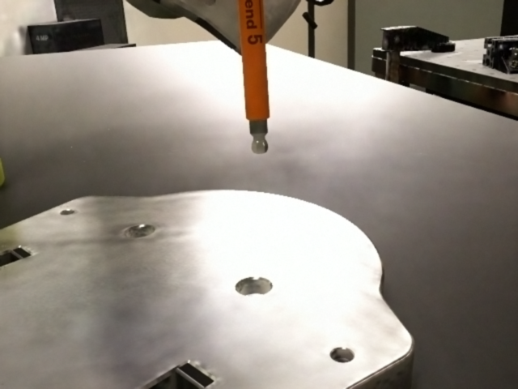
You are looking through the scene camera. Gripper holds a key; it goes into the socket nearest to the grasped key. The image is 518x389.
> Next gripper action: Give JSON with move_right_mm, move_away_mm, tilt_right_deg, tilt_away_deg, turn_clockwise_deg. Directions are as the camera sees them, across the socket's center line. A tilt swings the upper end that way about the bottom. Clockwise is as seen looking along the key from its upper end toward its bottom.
{"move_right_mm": -4.3, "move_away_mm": -5.8, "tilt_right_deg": 1, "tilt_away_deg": -5, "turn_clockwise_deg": 0}
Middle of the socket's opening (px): x=253, y=286
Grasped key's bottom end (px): x=260, y=152
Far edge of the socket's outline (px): x=253, y=277
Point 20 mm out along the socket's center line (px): x=250, y=234
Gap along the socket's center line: 46.3 mm
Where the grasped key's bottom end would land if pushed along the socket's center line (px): x=265, y=277
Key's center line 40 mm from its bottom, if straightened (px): x=254, y=25
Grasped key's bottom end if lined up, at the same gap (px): x=246, y=158
